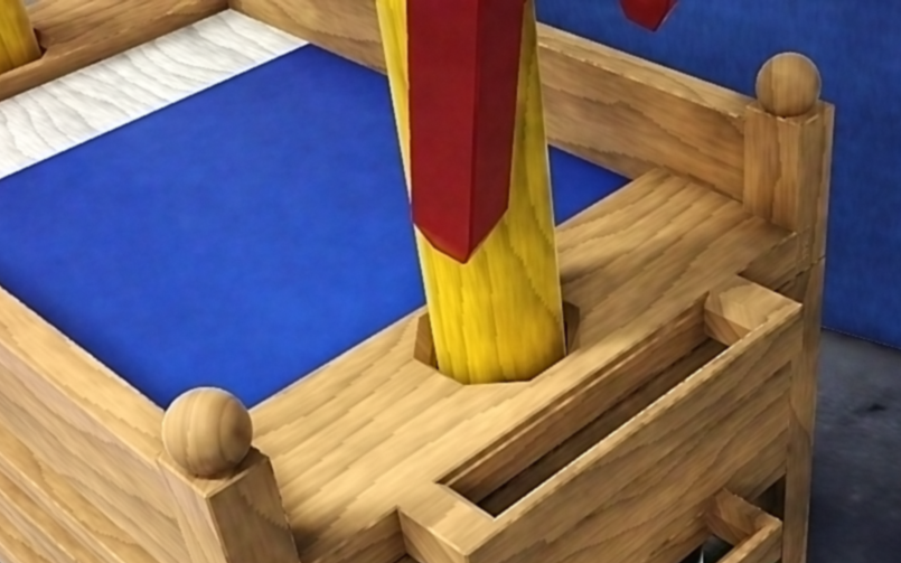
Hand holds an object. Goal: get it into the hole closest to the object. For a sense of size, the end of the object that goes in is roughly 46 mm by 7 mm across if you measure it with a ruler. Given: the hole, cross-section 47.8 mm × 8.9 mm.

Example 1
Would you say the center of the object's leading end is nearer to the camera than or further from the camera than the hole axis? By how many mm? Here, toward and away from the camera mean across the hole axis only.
Nearer, 1.1 mm
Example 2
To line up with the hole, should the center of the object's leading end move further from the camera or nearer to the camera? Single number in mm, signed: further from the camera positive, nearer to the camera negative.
1.1
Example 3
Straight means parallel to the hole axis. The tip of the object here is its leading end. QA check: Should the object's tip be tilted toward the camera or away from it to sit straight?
The tip should be tilted 21° toward the camera.
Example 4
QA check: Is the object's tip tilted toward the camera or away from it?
The tip is tilted 21° away from the camera.
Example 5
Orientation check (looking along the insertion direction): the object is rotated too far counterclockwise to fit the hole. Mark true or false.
True
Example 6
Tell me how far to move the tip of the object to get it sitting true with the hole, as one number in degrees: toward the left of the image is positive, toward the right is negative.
-8°
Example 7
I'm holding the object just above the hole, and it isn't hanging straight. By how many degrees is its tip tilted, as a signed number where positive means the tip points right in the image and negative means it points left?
-8°
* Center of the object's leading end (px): (559, 123)
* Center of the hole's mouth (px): (610, 394)
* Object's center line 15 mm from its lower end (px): (572, 16)
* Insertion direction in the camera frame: [0.07, 0.75, 0.66]
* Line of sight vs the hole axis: 51 deg
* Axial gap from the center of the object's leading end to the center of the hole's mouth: 38.5 mm
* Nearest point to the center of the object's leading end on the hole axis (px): (591, 116)
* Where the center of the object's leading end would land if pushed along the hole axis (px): (582, 402)
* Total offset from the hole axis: 3.7 mm
